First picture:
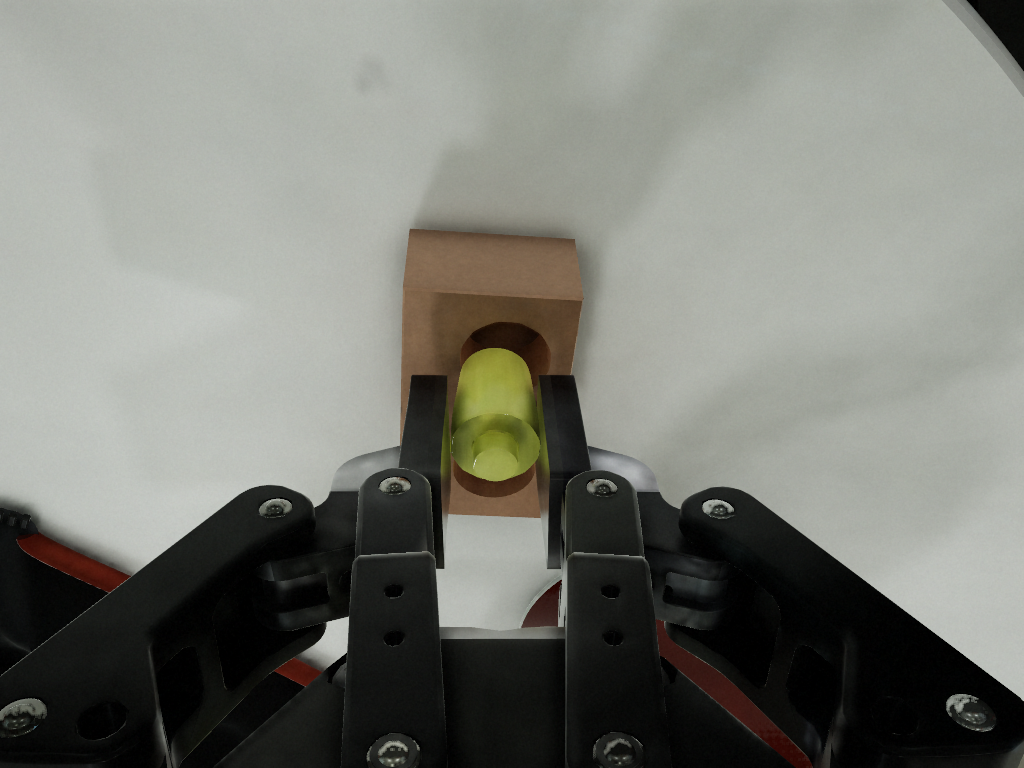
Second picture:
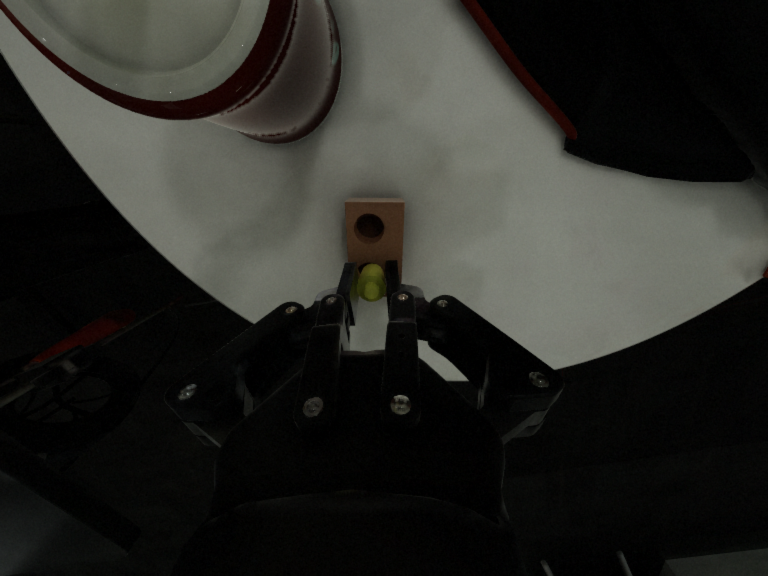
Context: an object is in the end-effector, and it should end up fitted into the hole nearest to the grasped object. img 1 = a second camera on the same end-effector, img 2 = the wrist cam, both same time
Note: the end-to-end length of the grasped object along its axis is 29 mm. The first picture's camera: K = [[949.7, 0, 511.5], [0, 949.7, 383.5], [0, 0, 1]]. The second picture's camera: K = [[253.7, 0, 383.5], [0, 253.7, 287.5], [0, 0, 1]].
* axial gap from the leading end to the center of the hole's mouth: 2.5 mm
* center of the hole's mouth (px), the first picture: (505, 359)
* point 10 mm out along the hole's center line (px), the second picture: (369, 281)
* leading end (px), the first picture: (494, 375)
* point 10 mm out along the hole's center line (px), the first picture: (506, 388)
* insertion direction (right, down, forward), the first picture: [-0.02, -0.63, 0.78]
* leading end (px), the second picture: (372, 273)
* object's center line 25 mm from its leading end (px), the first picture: (495, 451)
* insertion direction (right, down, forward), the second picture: [0.00, -0.43, 0.90]
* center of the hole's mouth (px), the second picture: (369, 275)

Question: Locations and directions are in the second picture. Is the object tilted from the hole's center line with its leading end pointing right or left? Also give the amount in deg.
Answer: left, 1°

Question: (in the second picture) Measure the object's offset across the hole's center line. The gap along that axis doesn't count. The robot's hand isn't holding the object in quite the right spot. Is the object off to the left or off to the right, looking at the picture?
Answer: It's off to the right.
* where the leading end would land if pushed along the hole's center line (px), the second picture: (372, 272)

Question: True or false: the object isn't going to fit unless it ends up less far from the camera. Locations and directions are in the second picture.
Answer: False

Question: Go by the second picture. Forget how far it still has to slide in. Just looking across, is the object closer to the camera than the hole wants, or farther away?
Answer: closer
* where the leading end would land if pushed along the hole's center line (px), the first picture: (494, 368)
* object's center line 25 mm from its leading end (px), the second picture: (371, 289)

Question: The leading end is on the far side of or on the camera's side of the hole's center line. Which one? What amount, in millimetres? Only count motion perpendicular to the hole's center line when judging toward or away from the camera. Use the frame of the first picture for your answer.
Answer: far side, 2.4 mm

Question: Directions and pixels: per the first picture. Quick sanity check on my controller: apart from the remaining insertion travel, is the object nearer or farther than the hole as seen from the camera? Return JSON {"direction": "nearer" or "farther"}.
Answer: {"direction": "farther"}
